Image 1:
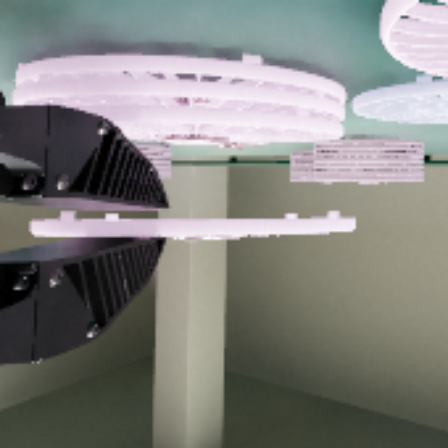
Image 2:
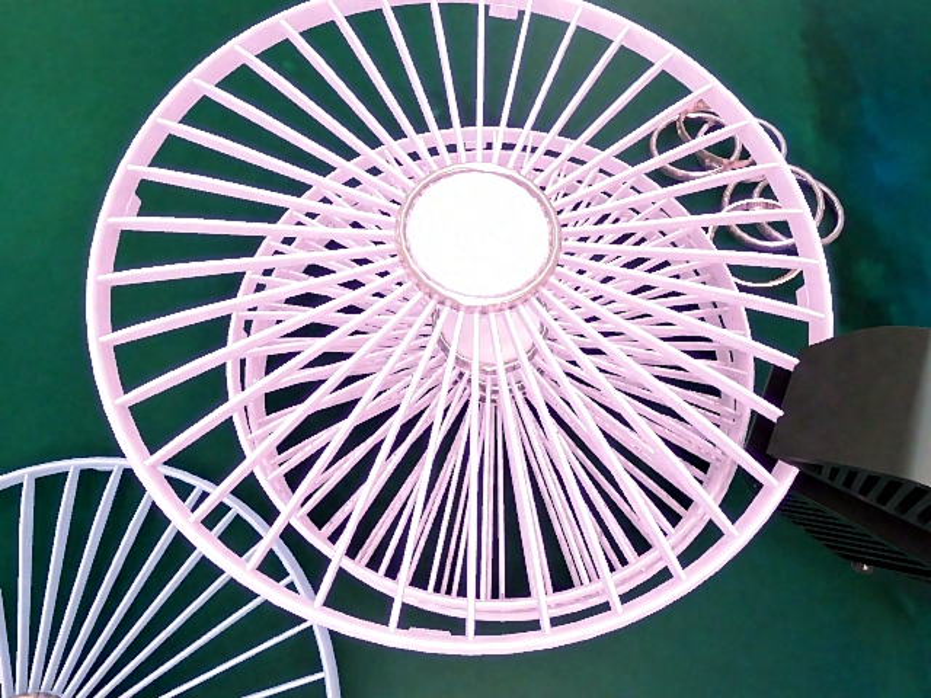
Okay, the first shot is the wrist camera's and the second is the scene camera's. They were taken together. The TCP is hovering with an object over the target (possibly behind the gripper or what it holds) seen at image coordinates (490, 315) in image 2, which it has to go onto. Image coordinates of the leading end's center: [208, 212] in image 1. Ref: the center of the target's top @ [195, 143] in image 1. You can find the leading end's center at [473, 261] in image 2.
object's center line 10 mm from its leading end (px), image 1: [207, 234]
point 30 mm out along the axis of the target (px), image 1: [193, 206]
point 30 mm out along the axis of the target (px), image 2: [497, 252]
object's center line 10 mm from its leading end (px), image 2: [478, 235]
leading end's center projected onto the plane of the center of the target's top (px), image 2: [470, 329]
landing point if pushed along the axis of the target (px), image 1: [209, 143]

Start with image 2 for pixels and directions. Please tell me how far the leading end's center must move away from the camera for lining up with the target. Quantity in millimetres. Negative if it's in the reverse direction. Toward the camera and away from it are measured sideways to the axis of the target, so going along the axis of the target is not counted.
4.6

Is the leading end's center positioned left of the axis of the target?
yes

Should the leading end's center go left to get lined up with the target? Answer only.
no

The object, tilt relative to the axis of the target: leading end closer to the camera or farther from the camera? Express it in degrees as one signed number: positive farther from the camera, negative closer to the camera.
3

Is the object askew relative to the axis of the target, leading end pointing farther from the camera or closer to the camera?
farther

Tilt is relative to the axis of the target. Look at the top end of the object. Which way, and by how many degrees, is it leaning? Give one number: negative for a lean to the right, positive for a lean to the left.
-4°
